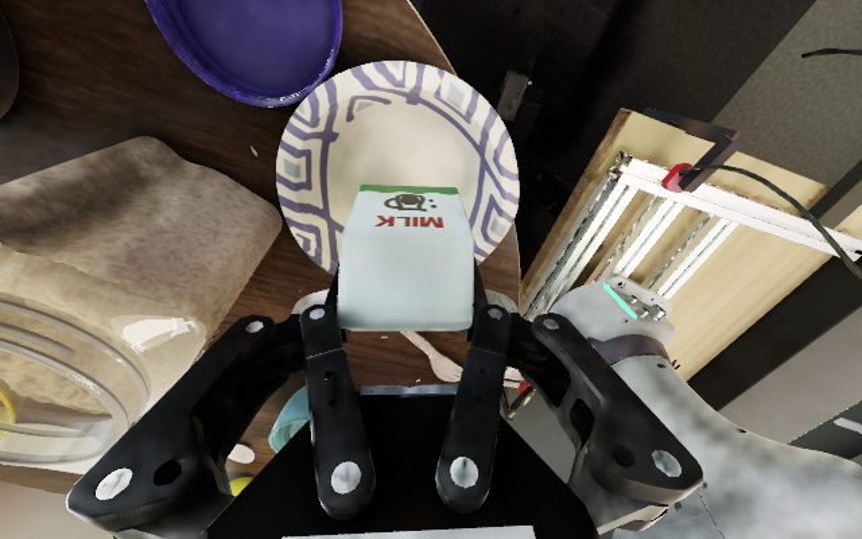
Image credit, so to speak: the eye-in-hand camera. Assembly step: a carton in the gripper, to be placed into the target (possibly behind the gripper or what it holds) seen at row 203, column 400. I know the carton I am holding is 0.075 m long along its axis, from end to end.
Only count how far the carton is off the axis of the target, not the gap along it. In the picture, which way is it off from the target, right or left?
right
